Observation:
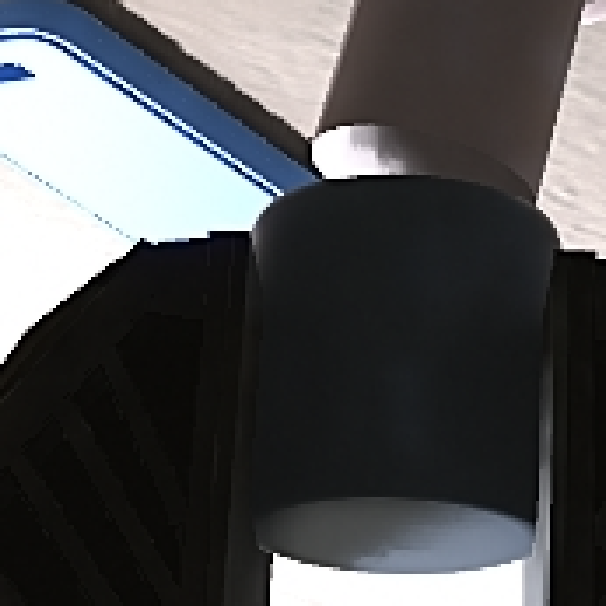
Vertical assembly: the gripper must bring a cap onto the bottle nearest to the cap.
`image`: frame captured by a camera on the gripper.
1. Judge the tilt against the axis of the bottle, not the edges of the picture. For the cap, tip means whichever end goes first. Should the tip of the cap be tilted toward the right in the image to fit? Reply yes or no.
yes
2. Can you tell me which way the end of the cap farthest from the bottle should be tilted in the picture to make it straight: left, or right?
Left
